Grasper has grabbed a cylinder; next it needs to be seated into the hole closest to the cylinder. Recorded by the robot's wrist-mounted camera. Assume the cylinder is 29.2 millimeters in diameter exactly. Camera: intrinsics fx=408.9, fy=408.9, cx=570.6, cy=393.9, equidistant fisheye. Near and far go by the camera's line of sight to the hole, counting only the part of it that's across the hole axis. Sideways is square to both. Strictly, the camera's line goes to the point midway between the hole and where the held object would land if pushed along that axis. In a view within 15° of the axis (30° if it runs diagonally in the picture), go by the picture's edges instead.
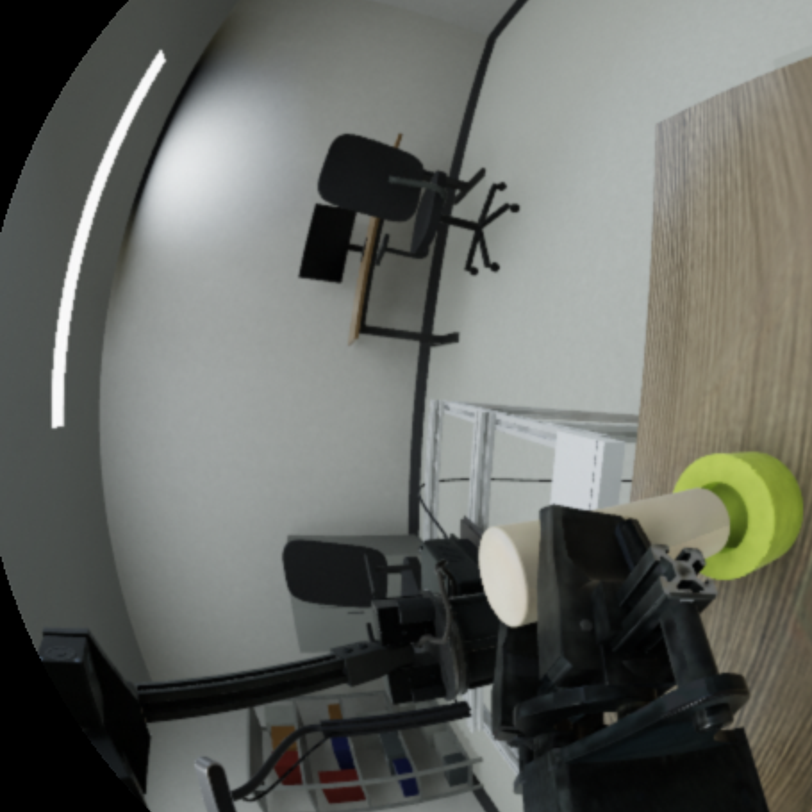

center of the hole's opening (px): (717, 518)
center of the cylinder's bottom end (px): (701, 522)
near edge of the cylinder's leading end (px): (729, 515)
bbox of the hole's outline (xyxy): [688, 481, 748, 553]
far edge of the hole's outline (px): (689, 524)
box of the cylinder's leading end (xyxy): [674, 487, 731, 556]
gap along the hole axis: 11 mm
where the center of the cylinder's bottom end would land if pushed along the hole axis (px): (716, 518)
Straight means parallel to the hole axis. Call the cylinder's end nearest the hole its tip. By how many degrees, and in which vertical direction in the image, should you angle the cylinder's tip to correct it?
3° down
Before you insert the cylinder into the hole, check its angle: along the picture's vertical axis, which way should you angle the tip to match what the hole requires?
Down
